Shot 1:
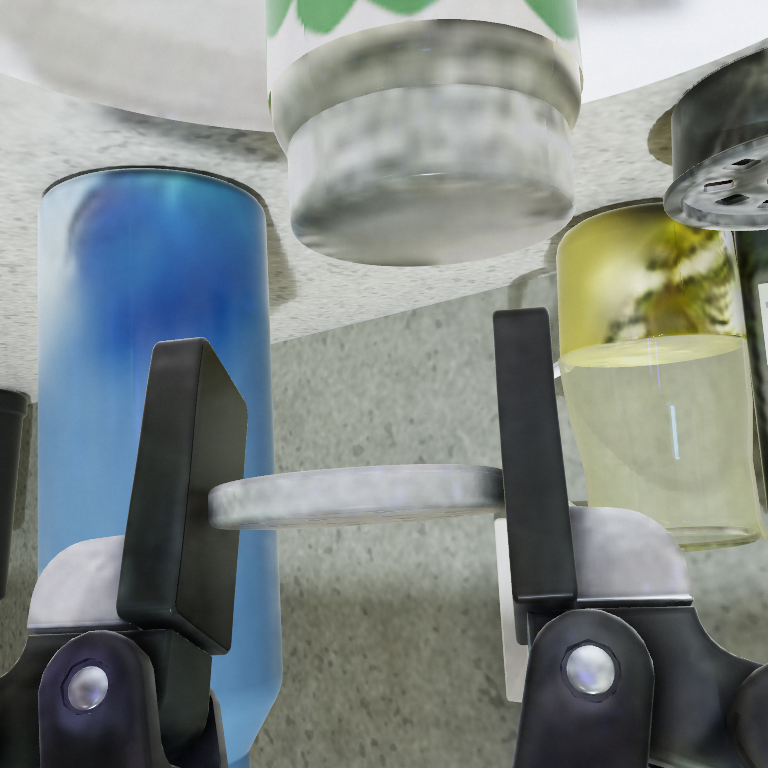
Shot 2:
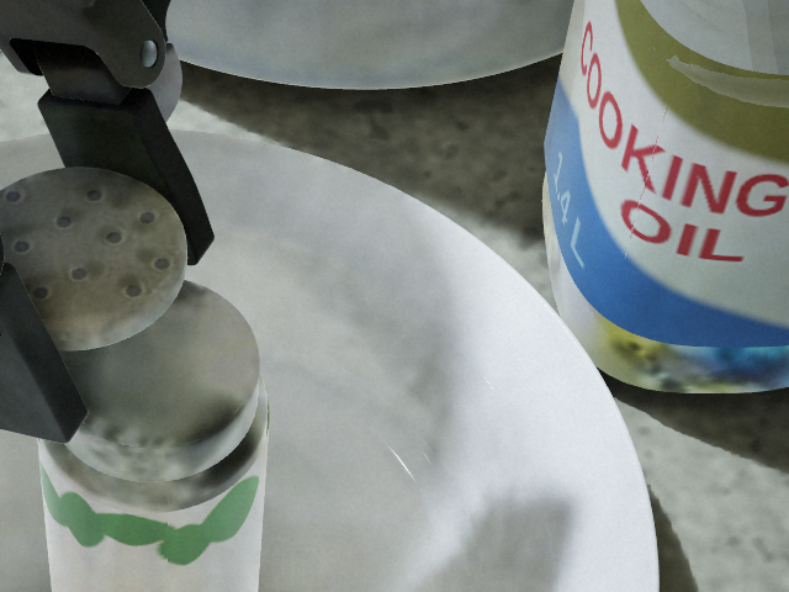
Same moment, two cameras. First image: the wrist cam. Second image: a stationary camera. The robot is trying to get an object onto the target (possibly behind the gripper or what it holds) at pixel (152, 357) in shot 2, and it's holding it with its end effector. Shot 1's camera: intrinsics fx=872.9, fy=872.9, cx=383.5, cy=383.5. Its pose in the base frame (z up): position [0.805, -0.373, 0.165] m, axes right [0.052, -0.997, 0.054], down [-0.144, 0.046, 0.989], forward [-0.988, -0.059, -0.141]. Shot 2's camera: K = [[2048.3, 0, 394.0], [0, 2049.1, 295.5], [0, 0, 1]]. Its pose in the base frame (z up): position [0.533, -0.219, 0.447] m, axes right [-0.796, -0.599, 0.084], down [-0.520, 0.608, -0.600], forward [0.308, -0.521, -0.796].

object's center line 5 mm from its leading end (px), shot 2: (73, 246)
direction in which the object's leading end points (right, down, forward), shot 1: [-0.06, -0.98, 0.20]
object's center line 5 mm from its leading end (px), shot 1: (361, 519)
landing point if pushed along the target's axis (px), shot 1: (346, 218)
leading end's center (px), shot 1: (359, 481)
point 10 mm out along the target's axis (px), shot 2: (152, 326)
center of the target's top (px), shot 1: (433, 230)

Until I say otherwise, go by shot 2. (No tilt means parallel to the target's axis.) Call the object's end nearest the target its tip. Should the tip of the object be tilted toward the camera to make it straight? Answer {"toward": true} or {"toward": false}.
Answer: {"toward": false}

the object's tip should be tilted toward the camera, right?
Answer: no
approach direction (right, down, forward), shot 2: [-0.08, 0.60, 0.80]

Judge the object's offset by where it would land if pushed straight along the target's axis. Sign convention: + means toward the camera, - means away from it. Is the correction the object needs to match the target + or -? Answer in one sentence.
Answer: The correction is -.

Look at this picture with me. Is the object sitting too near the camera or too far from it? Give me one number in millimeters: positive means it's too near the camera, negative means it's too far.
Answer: +4.8 mm
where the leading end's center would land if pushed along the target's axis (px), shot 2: (83, 381)
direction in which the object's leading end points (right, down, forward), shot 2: [-0.04, 0.63, 0.77]
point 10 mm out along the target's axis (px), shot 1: (437, 297)
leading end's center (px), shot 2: (75, 265)

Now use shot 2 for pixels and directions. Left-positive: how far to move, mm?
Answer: -13.3 mm

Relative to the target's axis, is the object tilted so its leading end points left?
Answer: no

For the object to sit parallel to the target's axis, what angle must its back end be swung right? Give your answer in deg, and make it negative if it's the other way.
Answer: 2.0

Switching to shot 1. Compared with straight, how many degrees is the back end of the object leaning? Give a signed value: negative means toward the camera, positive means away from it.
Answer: -3.2°

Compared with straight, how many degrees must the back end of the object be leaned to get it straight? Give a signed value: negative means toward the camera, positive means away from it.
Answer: +3.2°

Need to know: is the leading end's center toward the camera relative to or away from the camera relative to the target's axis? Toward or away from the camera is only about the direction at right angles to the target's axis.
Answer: toward

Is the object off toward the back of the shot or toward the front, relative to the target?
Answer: Toward the front
